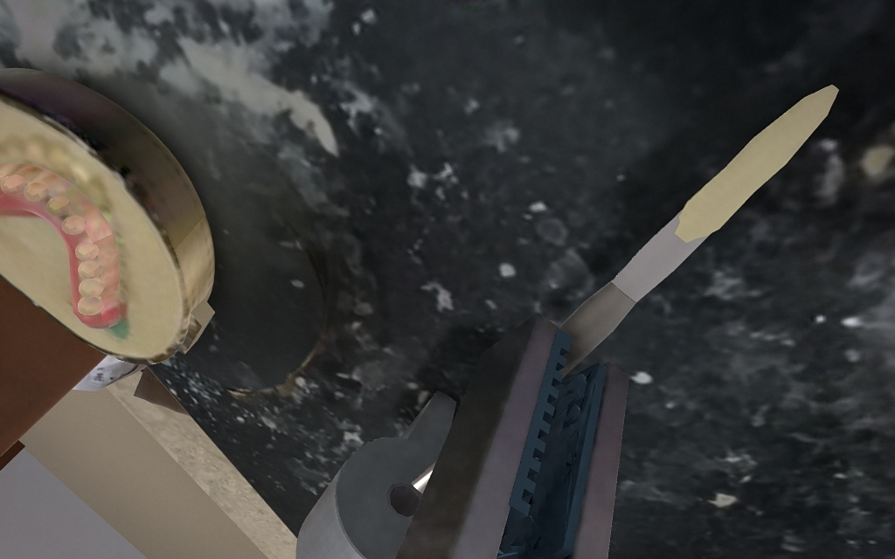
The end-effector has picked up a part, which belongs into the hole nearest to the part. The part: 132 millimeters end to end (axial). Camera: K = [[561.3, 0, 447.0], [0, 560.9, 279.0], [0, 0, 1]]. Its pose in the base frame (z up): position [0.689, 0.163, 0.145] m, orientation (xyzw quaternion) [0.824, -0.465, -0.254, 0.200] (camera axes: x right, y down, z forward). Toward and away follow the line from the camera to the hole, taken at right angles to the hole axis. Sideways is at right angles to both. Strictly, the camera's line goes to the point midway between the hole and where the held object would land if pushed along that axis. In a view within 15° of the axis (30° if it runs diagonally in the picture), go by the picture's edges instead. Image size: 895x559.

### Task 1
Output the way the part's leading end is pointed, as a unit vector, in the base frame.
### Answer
[-0.98, 0.12, 0.18]
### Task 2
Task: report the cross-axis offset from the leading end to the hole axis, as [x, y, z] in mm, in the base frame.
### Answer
[0.0, -2.6, -8.6]
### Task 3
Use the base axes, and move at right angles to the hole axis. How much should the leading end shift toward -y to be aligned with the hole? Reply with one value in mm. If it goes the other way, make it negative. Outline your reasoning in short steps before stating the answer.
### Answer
Move to the right ≈ -0.8 mm, along [0.00, -0.93, 0.37]
Move further from the camera ≈ 8.9 mm, along [0.00, -0.37, -0.93]
y: -0.8 × -0.93 + 8.9 × -0.37 = -2.5 mm
So: 2.5
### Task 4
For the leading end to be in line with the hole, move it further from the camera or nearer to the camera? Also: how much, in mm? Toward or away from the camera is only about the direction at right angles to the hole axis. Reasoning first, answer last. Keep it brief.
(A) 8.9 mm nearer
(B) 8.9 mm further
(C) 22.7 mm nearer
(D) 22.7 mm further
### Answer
Leading end at [419, 489], hole at [404, 500]
Gap along the axis ≈ 22.5 mm
Pushed straight in, it lands at [388, 522]
Its miss has a component of 26.1 px nearer to the camera
Scale that way ≈ 2.92 px/mm
Offset = 26.1 / 2.92 = 8.9 mm
So: B
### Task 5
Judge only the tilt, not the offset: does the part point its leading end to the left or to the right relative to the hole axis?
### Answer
left
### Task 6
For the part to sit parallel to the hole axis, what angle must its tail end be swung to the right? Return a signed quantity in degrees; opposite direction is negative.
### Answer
-2
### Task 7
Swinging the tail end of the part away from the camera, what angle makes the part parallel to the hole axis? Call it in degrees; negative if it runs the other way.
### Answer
-12
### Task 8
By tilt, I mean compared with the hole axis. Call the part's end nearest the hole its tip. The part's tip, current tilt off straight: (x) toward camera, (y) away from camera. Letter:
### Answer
x
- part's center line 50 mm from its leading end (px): [534, 377]
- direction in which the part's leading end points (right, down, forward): [-0.57, 0.70, 0.43]
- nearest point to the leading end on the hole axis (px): [435, 467]
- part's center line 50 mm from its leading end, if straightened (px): [510, 390]
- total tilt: 13 degrees
